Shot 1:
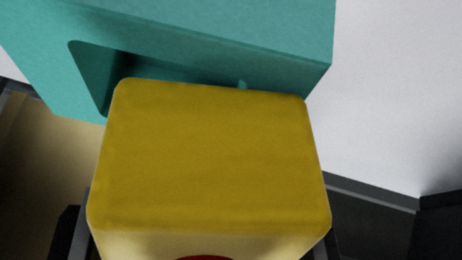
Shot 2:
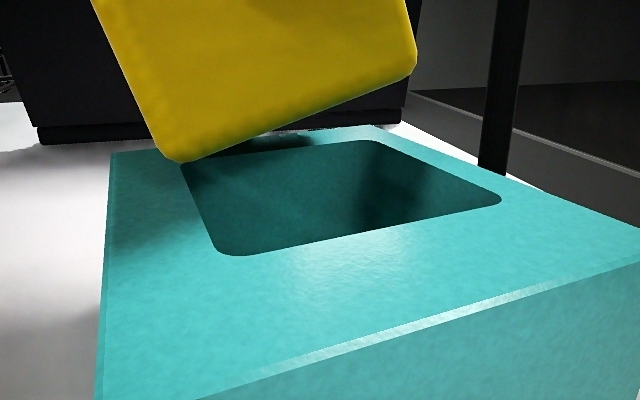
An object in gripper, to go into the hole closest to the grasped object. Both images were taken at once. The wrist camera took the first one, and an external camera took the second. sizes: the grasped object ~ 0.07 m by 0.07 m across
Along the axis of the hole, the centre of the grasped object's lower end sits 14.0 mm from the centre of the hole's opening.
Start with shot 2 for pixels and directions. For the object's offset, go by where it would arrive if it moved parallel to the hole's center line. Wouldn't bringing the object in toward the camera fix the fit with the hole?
Yes

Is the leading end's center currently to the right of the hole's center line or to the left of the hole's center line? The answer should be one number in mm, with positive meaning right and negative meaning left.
-13.2

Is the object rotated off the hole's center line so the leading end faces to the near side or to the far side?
Near side

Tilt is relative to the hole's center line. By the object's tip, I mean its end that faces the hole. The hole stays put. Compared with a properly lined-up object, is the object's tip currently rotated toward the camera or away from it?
The tip is rotated 4° toward the camera.

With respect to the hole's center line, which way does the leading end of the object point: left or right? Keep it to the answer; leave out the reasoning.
Right

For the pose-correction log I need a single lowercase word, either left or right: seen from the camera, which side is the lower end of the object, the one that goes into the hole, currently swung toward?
right

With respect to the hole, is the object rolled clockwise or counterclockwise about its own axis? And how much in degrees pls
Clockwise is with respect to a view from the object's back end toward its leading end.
1° clockwise
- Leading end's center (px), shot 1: [205, 136]
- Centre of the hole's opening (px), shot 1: [162, 102]
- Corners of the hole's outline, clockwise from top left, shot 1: [62, 36], [250, 81], [225, 145], [101, 117]
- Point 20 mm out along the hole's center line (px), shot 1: [150, 141]
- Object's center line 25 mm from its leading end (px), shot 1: [204, 187]
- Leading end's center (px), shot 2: [274, 117]
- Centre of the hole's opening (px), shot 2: [321, 178]
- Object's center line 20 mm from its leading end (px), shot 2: [250, 52]
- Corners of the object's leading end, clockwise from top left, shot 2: [168, 147], [328, 87], [420, 74], [178, 169]
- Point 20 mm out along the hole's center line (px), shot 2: [320, 107]
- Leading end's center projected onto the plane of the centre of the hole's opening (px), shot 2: [276, 160]
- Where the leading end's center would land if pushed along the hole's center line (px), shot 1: [211, 108]
